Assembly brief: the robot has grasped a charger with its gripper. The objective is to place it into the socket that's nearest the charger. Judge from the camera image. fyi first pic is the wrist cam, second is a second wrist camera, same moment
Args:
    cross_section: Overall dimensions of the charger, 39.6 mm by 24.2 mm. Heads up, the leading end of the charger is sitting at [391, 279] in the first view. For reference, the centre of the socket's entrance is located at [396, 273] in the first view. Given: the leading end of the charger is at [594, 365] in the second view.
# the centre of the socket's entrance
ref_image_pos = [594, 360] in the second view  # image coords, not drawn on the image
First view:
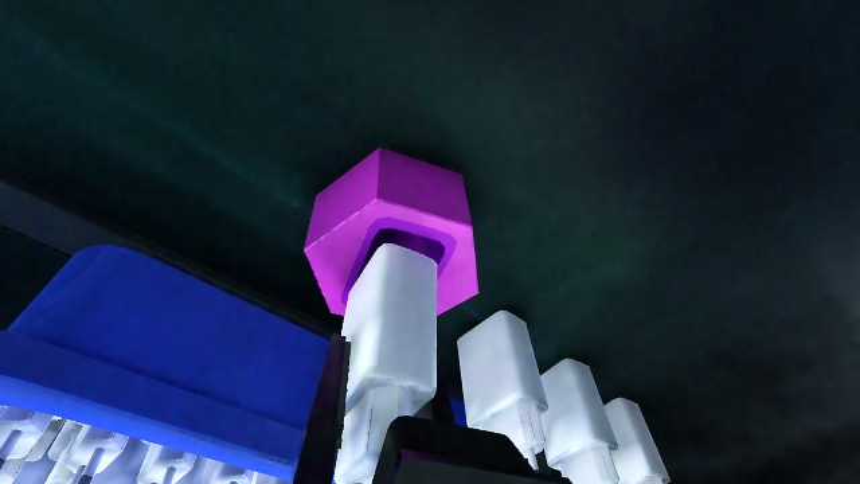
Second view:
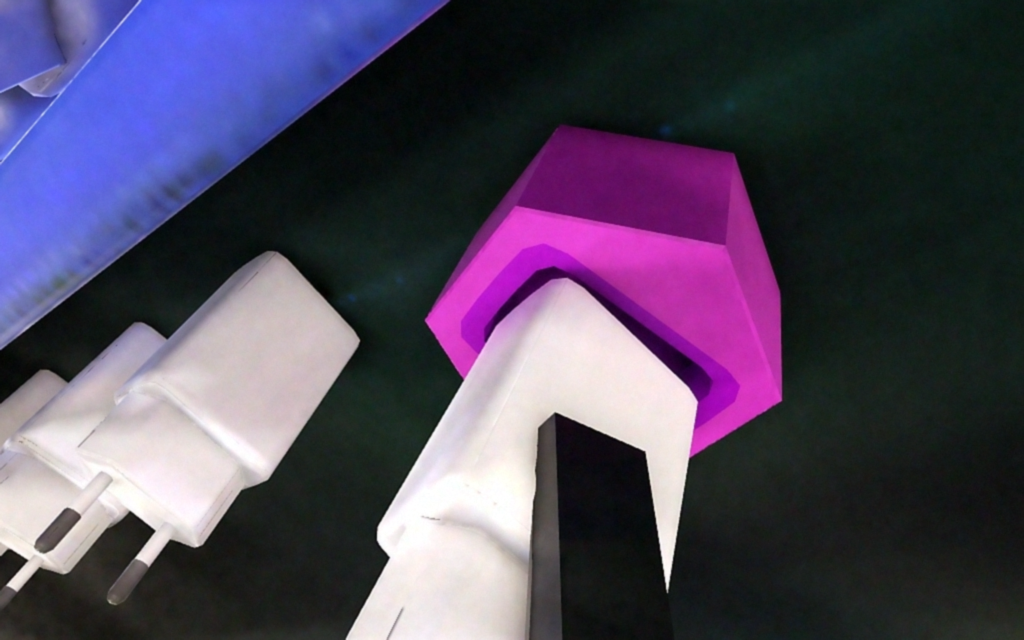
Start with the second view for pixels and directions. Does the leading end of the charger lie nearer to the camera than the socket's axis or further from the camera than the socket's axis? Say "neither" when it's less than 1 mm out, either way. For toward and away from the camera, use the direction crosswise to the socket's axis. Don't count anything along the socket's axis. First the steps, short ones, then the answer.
The second view: leading end at [594, 365], socket at [594, 360]
The first view: leading end at [391, 279], socket at [396, 273]
Let g be the gap along the axis, d the offset away from the second view's camera, and s the offset to the right in the second view
s ≈ 0.3 mm
In the second view it looks 1.0 mm out along the axis: 0.68 g + 0.73 d = 1.0
In the first view it looks -2.0 mm across the axis (right is positive): 0.99 d - 0.11 s = -2.0
Solving: g = 3.6 mm, d = -2.0 mm
Final answer: nearer
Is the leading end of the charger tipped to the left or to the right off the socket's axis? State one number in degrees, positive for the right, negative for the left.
+3
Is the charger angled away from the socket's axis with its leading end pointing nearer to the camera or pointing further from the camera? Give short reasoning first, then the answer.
Leading end at [594, 365]
50 mm back along its center line: [520, 571]
If it were straight, that would be at [531, 590]
The difference has a component of 13.0 px nearer to the camera
At about 3.51 px/mm, that's 13.0 / 3.51 = 3.7 mm
Its tail end leans asin(3.7 / 50) = 4° that way, so its leading end points further from the camera
Final answer: further
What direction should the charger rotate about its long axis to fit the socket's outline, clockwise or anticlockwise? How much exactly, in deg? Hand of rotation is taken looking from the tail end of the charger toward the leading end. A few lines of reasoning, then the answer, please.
Across its leading end, its midline runs from [523, 299] to [662, 428]
Matched to the socket, that would run from [517, 305] to [670, 423]
So it's rolled about 6° clockwise
Final answer: 6 degrees anticlockwise
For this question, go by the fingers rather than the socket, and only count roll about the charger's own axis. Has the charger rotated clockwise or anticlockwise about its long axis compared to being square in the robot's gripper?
clockwise
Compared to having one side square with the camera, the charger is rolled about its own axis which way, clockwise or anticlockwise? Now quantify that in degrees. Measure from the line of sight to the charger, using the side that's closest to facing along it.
29 degrees clockwise
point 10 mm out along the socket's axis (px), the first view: [396, 291]
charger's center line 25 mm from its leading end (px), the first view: [385, 331]
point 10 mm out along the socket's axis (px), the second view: [585, 393]
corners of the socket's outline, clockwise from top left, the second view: [547, 255], [725, 384], [633, 447], [473, 337]
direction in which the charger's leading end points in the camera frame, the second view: [0.31, -0.55, 0.78]
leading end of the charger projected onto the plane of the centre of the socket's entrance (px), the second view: [598, 353]
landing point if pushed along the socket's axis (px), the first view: [391, 273]
